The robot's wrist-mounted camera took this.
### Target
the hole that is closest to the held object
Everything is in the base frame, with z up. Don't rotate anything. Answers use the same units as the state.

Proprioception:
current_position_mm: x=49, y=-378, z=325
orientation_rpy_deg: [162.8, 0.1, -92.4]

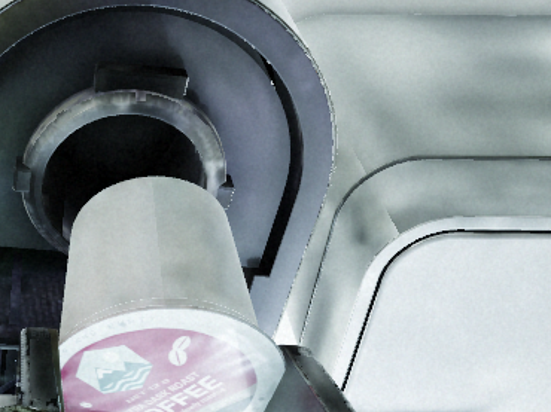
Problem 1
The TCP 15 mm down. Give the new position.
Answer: x=49, y=-378, z=310
